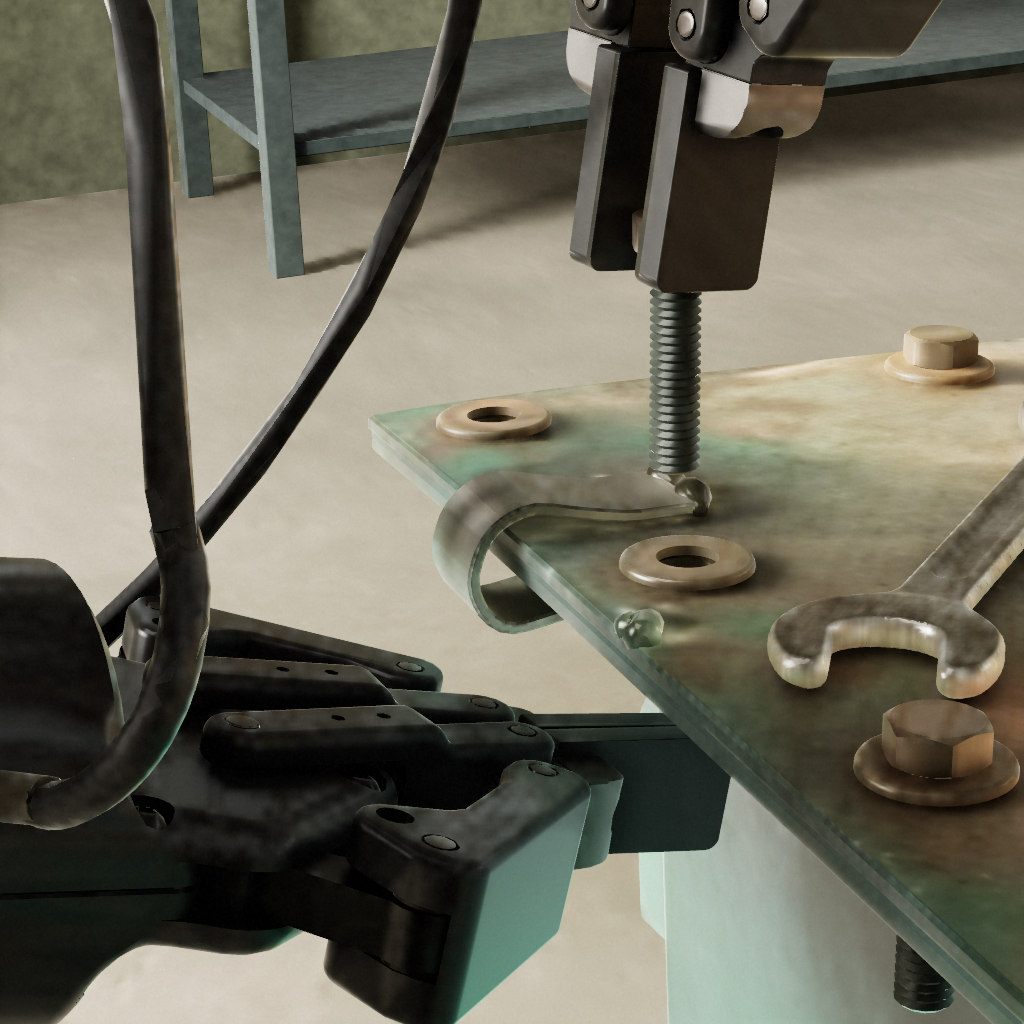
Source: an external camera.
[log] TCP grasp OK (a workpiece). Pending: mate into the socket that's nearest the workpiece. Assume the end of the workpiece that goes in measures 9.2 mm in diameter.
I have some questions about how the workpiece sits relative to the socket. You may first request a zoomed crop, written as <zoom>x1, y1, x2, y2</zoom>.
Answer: <zoom>460, 270, 830, 640</zoom>
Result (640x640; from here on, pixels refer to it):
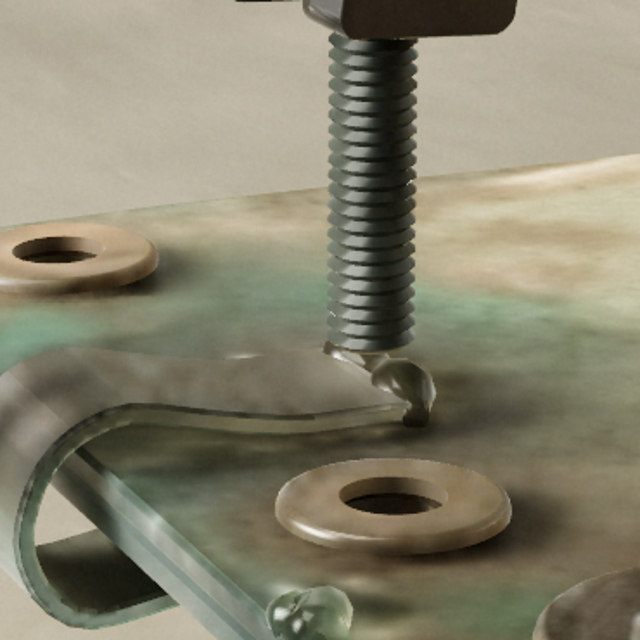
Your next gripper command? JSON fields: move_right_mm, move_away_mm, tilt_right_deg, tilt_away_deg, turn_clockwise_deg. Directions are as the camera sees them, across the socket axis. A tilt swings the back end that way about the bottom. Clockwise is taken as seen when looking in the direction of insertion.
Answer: {"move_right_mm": 2.6, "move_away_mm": -9.6, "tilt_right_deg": 0, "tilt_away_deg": 1, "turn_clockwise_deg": 0}
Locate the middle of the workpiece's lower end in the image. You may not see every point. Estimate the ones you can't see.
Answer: (370, 342)
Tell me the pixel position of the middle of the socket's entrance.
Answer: (393, 496)
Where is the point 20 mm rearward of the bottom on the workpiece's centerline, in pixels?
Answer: (372, 156)
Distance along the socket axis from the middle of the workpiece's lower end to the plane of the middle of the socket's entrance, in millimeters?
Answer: 13.2 mm
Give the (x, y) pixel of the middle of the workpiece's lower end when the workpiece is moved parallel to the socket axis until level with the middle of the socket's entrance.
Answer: (368, 463)
